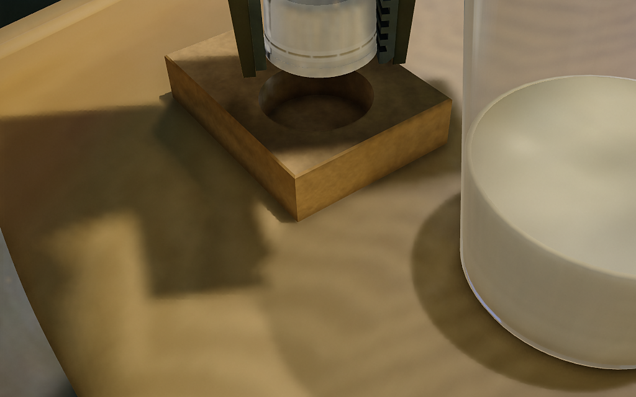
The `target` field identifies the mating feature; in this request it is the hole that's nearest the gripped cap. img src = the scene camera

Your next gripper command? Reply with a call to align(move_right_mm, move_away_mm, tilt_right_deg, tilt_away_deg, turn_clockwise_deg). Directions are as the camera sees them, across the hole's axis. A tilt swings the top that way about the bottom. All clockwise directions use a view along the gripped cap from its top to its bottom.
align(-1.8, -6.0, 0, 0, 0)
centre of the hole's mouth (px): (316, 95)
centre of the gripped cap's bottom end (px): (320, 47)
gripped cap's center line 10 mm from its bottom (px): (320, 14)
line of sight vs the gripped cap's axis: 58.3°
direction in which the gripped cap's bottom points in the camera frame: [0.02, 0.72, 0.69]

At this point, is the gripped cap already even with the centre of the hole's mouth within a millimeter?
no
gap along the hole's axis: 12 mm
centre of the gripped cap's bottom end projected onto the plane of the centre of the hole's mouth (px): (321, 82)
